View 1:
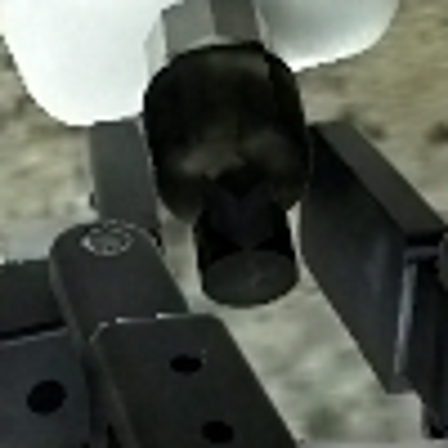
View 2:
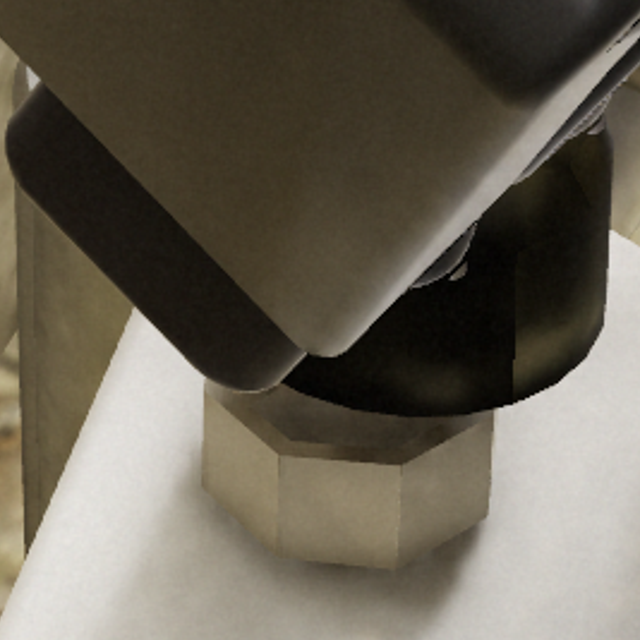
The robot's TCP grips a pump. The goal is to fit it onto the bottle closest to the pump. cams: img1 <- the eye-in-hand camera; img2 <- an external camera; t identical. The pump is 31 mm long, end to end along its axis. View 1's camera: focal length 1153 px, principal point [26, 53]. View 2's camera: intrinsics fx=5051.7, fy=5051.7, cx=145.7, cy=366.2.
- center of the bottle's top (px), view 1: [214, 77]
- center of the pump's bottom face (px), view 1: [219, 100]
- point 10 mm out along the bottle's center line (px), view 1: [223, 128]
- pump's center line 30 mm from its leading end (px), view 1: [249, 279]
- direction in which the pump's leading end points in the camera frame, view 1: [-0.02, -0.76, 0.65]
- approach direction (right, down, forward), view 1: [-0.03, -0.74, 0.67]
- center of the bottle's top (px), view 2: [354, 361]
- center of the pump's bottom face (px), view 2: [401, 292]
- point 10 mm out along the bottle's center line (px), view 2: [358, 242]
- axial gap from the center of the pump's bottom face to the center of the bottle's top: 7.0 mm
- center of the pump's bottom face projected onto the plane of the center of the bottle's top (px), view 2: [397, 375]
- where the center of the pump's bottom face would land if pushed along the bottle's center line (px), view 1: [212, 64]
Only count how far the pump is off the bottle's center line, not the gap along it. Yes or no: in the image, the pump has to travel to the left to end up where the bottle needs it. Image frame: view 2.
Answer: Yes
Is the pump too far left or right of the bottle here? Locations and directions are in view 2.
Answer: right
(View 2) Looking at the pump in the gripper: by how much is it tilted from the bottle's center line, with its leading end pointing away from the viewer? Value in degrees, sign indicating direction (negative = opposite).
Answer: -1
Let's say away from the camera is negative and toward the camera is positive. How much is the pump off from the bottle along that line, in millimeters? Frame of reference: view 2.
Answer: +1.2 mm
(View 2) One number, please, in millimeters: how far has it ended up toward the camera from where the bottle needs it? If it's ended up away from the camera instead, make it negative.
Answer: +1.2 mm
